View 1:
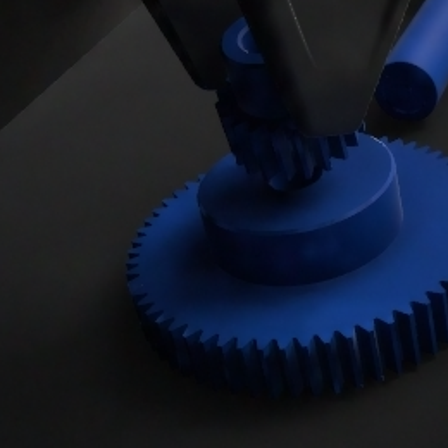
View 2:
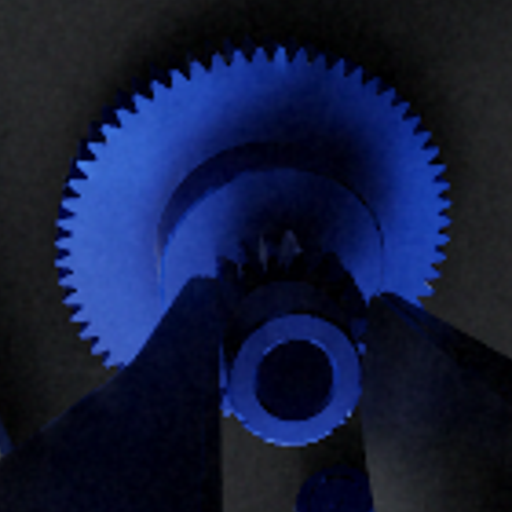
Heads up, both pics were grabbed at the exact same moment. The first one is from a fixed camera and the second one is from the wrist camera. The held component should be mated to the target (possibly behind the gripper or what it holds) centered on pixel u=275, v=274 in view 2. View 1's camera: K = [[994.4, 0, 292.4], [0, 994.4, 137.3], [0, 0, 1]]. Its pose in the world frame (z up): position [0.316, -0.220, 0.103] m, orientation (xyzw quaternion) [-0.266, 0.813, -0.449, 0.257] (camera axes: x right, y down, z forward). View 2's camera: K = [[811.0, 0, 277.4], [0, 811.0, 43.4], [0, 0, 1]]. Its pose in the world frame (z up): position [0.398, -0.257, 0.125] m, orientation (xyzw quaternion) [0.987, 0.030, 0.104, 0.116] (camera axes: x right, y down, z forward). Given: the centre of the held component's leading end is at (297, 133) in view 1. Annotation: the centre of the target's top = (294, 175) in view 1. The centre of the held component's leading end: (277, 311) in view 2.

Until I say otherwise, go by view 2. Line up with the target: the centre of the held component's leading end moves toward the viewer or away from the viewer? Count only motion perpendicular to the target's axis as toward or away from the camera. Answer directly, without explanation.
Toward

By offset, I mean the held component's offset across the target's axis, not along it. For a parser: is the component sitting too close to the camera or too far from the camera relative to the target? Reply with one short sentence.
It is too far from the camera.

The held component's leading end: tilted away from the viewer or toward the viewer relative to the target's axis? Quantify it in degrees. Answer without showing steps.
Away, 13°

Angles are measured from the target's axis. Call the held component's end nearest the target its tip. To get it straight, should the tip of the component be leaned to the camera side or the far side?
Lean it 13° to the camera side.
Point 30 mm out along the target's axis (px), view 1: (259, 8)
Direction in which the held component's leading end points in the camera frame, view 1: [0.22, 0.74, 0.64]
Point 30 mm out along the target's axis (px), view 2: (329, 412)
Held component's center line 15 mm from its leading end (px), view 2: (290, 358)
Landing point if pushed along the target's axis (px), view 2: (267, 284)
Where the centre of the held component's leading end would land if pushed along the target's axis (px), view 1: (305, 172)
